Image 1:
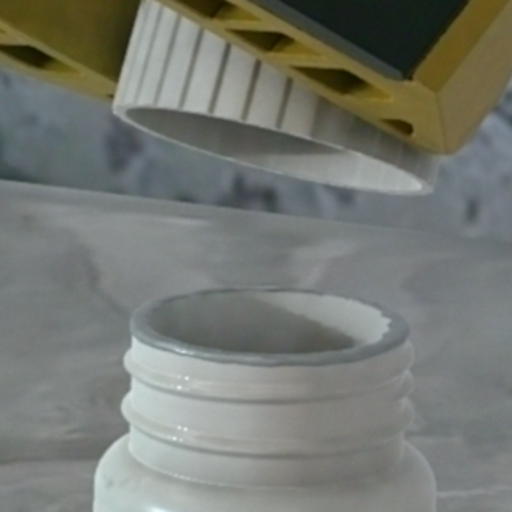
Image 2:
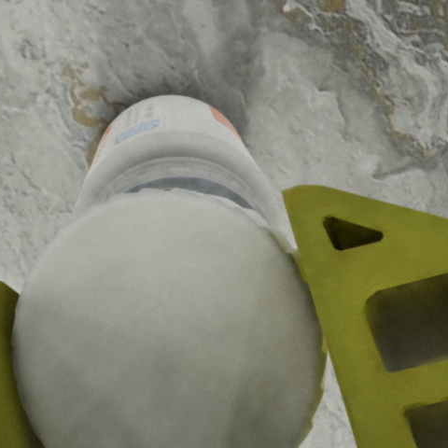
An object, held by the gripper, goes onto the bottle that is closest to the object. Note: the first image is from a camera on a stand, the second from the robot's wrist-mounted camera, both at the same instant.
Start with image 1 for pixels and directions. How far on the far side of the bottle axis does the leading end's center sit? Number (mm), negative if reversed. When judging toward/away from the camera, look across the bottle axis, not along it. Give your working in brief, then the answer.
Image 1: leading end at (272, 150), bottle at (269, 320)
Image 2: leading end at (183, 332), bottle at (179, 272)
Let g be the gap along the axis, d the offset away from image 1's camera, and s the offset to the right in image 1
s ≈ -0.2 mm
In image 1 it looks 21.3 mm out along the axis: 0.97 g + 0.26 d = 21.3
In image 2 it looks -0.1 mm across the axis (right is positive): -0.91 d + 0.41 s = -0.1
Solving: g = 22.0 mm, d = 0.0 mm
Final answer: 0.0

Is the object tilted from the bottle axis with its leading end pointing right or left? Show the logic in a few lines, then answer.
Leading end at (272, 150)
10 mm back along its center line: (292, 74)
If it were straight, that would be at (274, 72)
The difference has a component of 17.5 px right
At about 8.01 px/mm, that's 17.5 / 8.01 = 2.2 mm
Its rear end leans asin(2.2 / 10) = 13° that way, so its leading end points left
Final answer: Left

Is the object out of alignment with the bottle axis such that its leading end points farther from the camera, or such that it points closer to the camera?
Closer
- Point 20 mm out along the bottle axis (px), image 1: (274, 166)
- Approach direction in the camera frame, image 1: [-0.03, 0.97, 0.23]
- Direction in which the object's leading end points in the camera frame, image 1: [-0.24, 0.96, -0.12]
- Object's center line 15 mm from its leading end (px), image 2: (157, 349)
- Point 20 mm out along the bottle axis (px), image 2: (183, 325)
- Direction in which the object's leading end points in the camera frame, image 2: [0.26, 0.08, 0.96]
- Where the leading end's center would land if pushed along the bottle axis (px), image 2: (178, 274)
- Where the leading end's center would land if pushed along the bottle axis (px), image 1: (267, 320)

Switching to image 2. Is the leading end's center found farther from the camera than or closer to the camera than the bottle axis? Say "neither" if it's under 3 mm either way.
neither
